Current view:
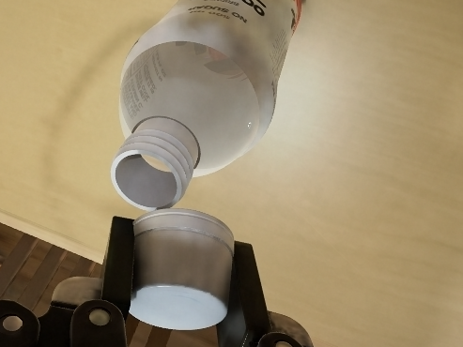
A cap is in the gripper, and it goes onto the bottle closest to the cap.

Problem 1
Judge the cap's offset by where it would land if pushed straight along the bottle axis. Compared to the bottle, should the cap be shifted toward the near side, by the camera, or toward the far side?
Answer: Toward the near side, 2.6 mm.

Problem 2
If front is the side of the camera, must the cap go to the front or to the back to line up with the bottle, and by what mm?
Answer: To the front, 2.6 mm.

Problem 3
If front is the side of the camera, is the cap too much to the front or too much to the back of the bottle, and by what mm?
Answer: Too much to the back, 2.6 mm.

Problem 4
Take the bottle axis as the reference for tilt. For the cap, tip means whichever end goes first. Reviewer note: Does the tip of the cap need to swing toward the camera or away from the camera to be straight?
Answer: The tip needs to swing 10.8° away from the camera.

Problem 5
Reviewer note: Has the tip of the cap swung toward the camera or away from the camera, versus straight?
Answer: The tip has swung 10.8° toward the camera.

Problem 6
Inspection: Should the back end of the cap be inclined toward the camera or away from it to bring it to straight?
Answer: The back end should be inclined 10.8° toward the camera.

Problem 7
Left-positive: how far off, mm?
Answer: -18.1 mm

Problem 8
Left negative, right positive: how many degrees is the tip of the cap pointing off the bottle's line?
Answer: -16.5°

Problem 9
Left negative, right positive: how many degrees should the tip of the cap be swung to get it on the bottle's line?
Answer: 16.5°

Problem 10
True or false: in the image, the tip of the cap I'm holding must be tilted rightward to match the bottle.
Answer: True
